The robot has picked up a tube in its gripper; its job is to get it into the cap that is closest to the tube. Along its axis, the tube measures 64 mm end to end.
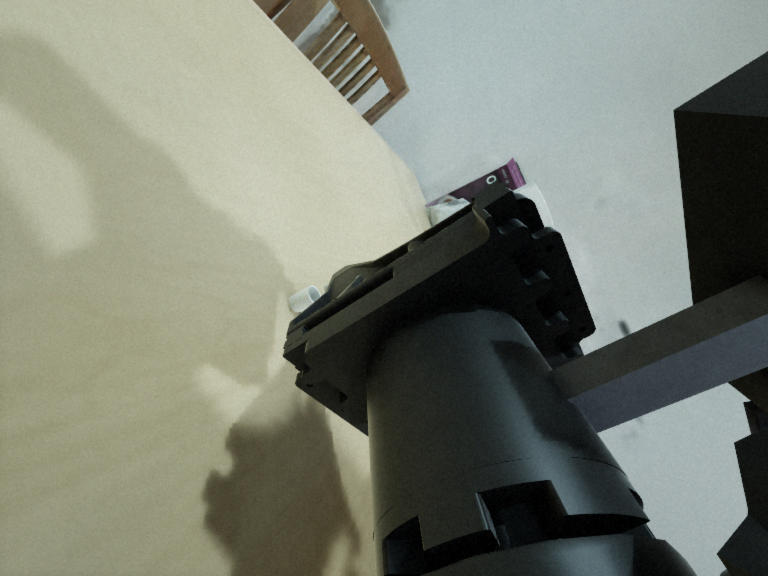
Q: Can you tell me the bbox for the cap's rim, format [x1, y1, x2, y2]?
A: [308, 286, 320, 303]

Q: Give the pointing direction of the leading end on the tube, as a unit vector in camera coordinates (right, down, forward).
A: [-0.82, 0.20, 0.54]

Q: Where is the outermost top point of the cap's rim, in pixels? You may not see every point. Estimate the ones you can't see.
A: [310, 286]

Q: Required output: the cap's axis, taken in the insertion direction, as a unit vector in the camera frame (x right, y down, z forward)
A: [-0.86, 0.36, 0.35]

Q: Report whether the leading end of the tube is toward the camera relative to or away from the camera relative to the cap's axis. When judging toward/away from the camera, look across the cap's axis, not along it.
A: Toward

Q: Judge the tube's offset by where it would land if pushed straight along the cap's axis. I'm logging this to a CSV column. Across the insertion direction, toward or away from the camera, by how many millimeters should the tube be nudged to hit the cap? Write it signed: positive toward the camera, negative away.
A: -7

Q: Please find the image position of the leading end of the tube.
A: [327, 289]

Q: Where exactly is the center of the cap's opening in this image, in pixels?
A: [314, 295]
